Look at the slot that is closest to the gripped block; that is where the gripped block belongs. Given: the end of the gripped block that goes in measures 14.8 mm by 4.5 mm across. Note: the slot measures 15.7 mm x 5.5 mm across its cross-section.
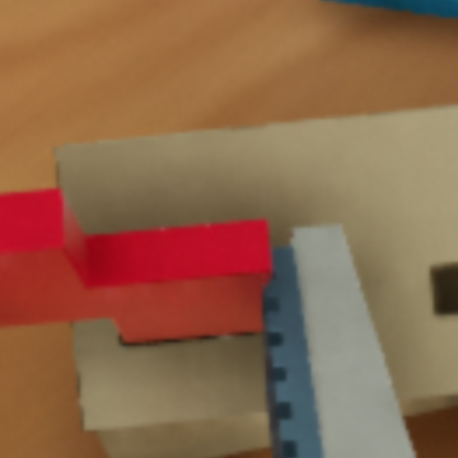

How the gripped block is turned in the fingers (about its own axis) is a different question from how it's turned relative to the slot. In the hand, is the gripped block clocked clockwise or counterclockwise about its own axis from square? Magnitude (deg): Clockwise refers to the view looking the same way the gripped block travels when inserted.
0 degrees

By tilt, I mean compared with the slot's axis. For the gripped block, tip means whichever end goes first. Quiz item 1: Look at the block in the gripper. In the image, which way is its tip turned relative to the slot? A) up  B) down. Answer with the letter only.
B

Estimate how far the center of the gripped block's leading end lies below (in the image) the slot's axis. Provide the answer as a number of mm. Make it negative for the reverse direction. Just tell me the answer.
0

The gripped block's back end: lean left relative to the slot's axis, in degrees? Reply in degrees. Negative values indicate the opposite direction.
5

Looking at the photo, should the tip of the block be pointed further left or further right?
It should be pointed further left.
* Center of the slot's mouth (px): [192, 315]
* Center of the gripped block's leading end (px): [194, 315]
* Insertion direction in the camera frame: [0.01, -0.01, 1.00]
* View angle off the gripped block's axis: 10 degrees

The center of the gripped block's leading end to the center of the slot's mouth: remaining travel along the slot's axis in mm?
Unclear when looking along the axis: about 0 to 15 mm. A look from the side would help.
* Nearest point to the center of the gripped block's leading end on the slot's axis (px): [193, 314]
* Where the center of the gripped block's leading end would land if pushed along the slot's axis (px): [193, 316]
